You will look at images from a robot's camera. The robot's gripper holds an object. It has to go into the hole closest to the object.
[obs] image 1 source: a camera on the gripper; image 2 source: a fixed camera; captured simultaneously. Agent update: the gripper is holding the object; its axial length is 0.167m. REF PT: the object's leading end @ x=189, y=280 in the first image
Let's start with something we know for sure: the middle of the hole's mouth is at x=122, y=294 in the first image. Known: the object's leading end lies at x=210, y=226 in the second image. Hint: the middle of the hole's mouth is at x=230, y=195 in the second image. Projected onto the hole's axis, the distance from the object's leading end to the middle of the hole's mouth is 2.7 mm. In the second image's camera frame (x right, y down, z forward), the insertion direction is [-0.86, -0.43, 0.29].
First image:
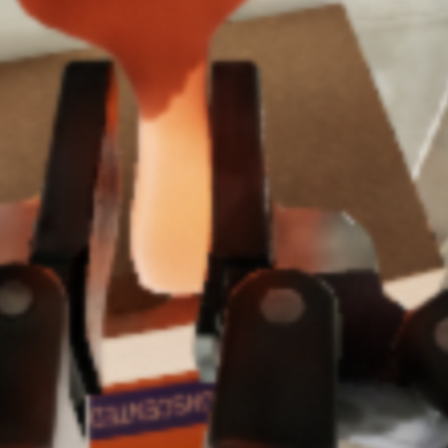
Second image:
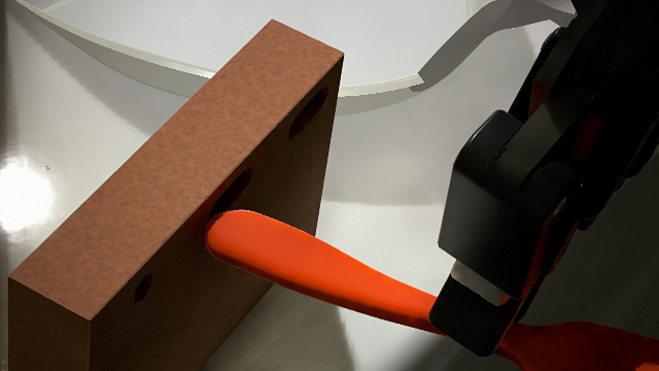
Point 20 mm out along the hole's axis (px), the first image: x=113, y=256
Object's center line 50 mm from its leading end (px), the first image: x=178, y=204
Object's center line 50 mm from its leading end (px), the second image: x=349, y=276
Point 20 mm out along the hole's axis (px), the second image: x=283, y=222
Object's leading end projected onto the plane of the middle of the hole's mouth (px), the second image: x=203, y=223
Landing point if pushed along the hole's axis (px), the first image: x=190, y=285
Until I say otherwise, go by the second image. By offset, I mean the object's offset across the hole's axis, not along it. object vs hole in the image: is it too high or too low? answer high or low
low
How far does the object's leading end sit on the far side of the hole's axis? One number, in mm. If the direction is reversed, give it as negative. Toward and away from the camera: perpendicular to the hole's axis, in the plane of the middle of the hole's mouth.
-11.3
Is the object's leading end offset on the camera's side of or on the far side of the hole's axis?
Camera's side
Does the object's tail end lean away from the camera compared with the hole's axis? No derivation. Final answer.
No
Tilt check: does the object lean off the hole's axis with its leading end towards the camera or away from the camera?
Away
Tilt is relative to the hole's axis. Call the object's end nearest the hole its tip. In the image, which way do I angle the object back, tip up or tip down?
Tip up
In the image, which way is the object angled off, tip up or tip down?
Tip down
